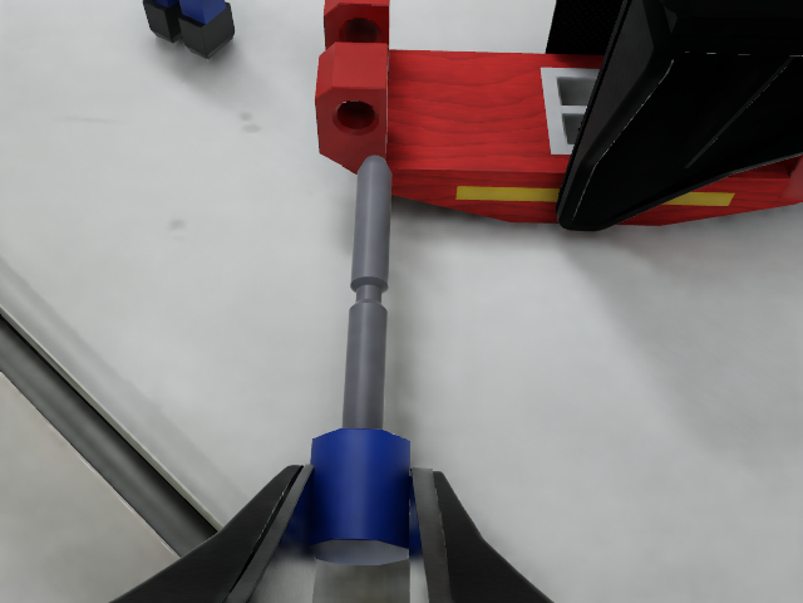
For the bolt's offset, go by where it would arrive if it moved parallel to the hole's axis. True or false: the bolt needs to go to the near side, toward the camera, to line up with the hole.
True

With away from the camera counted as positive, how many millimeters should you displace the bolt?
-7.4 mm

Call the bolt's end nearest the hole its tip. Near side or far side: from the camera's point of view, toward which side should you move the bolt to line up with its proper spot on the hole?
Near side

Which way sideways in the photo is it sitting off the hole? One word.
right

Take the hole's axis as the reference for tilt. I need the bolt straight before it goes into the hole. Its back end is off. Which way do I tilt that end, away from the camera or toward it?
Toward the camera.

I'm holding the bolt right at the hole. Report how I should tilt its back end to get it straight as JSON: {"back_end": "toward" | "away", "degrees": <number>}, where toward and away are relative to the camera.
{"back_end": "toward", "degrees": 2}
